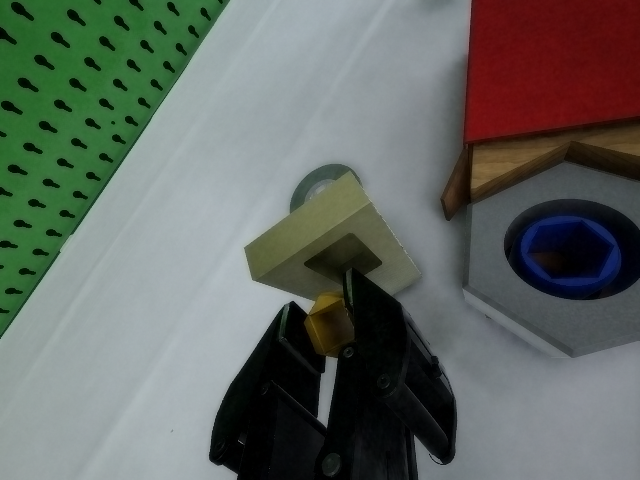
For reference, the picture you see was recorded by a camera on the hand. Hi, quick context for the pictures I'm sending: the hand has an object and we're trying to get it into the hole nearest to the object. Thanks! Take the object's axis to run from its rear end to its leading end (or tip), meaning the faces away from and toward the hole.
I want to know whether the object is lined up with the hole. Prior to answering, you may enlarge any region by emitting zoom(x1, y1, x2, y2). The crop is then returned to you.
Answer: zoom(220, 180, 400, 360)
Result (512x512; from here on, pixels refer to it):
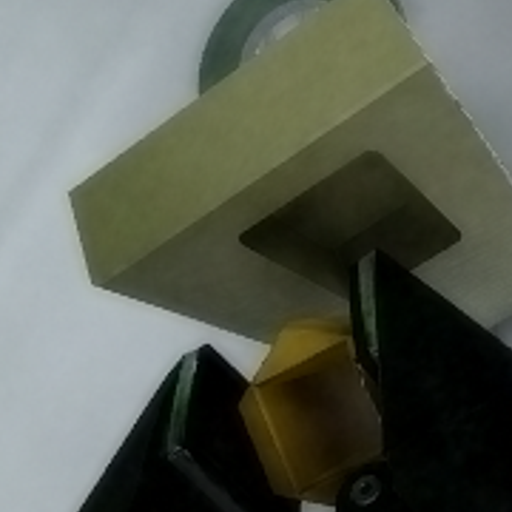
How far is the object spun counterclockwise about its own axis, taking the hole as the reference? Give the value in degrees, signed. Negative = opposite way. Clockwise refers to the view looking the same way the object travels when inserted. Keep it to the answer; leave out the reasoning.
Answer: 2
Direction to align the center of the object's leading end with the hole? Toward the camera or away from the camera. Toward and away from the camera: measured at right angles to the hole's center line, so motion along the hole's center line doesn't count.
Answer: Toward
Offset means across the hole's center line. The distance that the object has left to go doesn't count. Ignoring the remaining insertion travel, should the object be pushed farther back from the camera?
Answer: No.
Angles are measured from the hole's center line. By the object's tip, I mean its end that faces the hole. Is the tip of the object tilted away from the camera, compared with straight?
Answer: No
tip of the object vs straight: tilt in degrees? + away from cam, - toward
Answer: -15°
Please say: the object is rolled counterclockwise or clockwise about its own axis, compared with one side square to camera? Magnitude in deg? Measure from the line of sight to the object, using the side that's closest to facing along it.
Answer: 19° counterclockwise
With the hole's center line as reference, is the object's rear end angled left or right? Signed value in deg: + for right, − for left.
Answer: 0
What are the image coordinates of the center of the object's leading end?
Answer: (334, 316)
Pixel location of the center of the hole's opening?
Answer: (363, 238)
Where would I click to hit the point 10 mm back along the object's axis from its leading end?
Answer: (359, 368)
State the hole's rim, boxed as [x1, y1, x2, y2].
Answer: [231, 145, 466, 304]
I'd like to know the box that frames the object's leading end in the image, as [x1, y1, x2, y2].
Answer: [264, 305, 386, 331]
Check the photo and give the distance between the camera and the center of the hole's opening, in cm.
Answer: 14.1 cm
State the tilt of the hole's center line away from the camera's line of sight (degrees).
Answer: 64
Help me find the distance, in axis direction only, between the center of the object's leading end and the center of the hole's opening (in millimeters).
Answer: 10
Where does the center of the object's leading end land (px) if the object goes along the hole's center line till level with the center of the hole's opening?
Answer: (313, 270)
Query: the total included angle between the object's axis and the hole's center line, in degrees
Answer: 15
